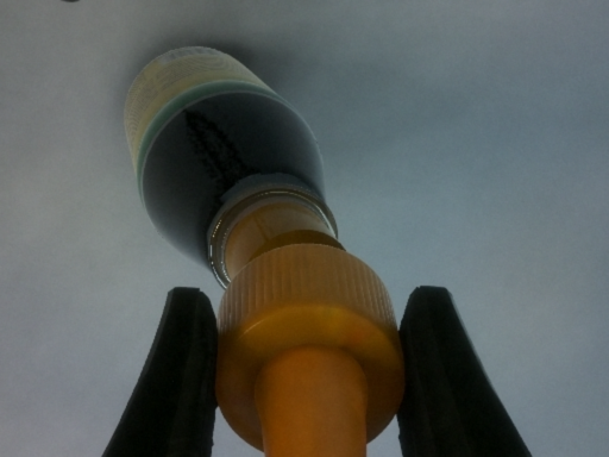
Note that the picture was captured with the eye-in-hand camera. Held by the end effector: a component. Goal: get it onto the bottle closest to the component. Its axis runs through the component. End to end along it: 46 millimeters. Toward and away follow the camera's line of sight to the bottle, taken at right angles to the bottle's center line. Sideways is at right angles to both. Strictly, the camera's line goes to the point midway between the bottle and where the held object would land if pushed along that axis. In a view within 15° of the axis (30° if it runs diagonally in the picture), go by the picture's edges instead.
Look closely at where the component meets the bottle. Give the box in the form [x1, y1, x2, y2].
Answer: [150, 97, 510, 457]
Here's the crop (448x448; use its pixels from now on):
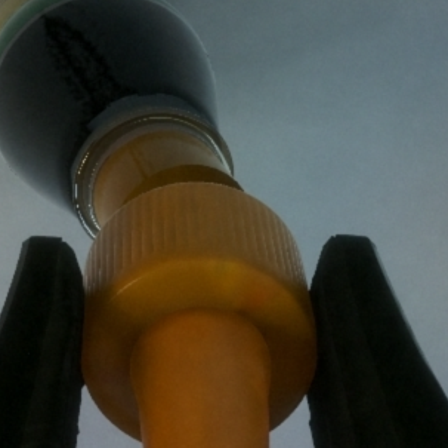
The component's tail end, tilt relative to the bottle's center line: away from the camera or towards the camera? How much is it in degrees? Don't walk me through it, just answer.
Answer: 7 deg towards
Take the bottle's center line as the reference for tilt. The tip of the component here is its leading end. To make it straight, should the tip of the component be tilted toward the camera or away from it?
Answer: The tip should be tilted 7° toward the camera.
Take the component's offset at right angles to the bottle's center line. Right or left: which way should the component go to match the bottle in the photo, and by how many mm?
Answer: Right, 2.3 mm
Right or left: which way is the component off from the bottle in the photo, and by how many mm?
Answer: Left, 2.3 mm
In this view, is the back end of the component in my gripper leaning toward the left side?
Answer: Yes
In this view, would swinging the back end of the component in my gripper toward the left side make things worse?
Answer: Yes
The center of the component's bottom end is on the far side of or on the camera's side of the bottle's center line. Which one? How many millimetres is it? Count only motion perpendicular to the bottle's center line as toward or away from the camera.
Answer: 6.5 mm to the camera's side
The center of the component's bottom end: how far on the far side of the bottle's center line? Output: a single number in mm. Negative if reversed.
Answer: -6.5
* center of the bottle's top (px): (183, 232)
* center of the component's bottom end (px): (193, 279)
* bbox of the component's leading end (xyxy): [84, 180, 301, 368]
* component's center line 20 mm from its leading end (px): (200, 363)
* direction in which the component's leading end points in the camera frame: [-0.04, -0.39, 0.92]
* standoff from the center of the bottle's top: 22.4 mm
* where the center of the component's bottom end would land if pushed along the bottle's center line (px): (154, 211)
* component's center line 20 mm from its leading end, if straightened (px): (240, 361)
